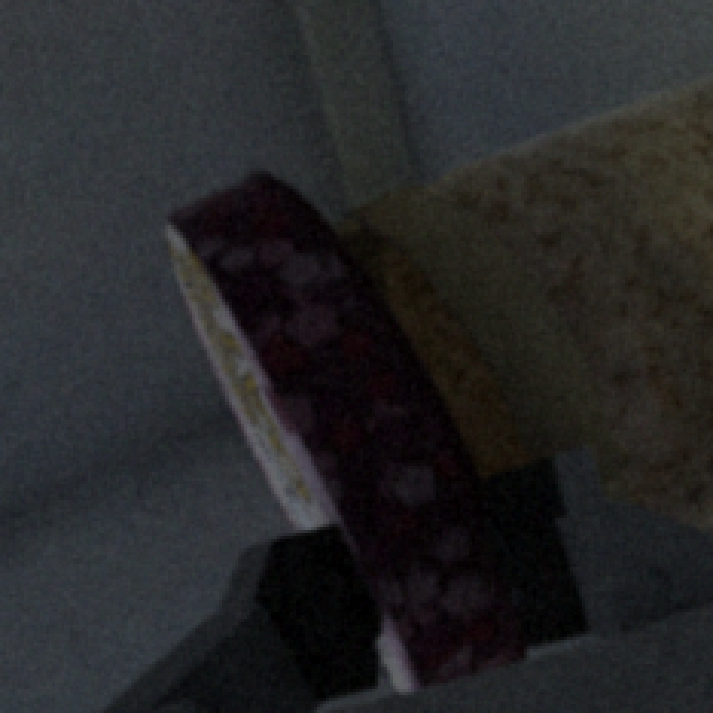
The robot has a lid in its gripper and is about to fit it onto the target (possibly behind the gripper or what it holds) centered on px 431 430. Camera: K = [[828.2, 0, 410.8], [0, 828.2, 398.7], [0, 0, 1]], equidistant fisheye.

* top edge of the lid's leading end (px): (246, 192)
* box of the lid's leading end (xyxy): [246, 167, 532, 672]
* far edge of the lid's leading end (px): (334, 453)
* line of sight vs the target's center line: 75°
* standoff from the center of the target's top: 14.1 mm
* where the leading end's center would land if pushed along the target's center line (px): (435, 397)
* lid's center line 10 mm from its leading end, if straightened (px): (322, 455)

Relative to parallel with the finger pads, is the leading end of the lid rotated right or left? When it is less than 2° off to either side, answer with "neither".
right

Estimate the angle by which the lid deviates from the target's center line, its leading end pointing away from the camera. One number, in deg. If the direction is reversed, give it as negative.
0

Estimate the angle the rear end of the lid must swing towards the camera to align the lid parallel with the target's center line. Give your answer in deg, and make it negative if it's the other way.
0

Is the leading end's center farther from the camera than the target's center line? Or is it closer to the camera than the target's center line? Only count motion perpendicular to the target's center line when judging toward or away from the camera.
closer
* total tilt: 1°
